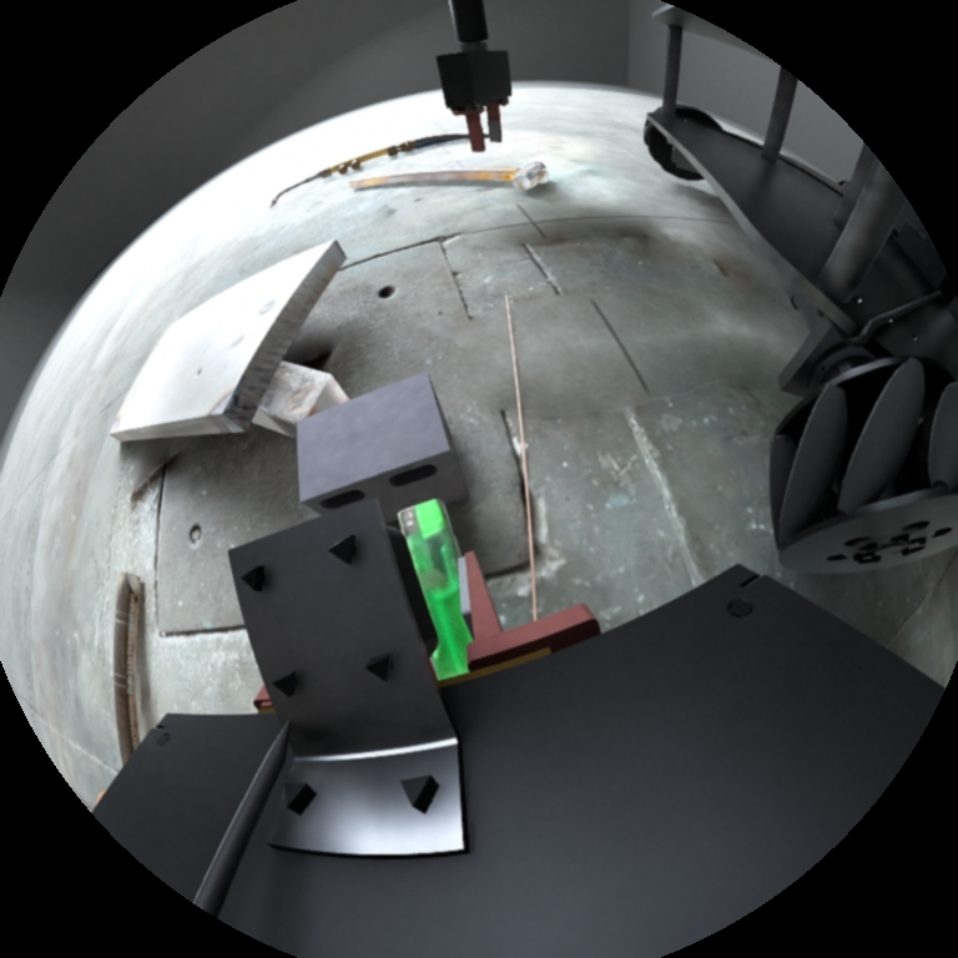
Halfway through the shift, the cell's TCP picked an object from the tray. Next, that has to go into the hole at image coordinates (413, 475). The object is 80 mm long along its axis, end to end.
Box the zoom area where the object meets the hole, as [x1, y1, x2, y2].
[230, 330, 600, 700]
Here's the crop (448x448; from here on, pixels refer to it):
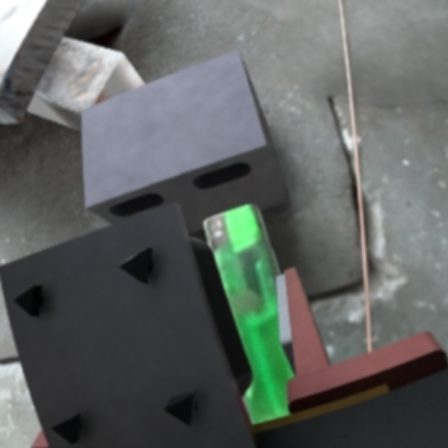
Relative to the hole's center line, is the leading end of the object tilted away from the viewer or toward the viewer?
away
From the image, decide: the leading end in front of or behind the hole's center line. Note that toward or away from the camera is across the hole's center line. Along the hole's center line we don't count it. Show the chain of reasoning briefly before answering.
Leading end at (231, 216), hole at (221, 176)
Gap along the axis ≈ 25.5 mm
Pushed straight in, it lands at (217, 158)
Its miss has a component of 18.0 px toward the viewer
Scale that way ≈ 1.14 px/mm
Offset = 18.0 / 1.14 = 15.8 mm
Answer: in front
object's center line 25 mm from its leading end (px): (247, 278)
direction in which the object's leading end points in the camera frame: [-0.30, -0.83, 0.48]
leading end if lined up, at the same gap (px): (234, 230)
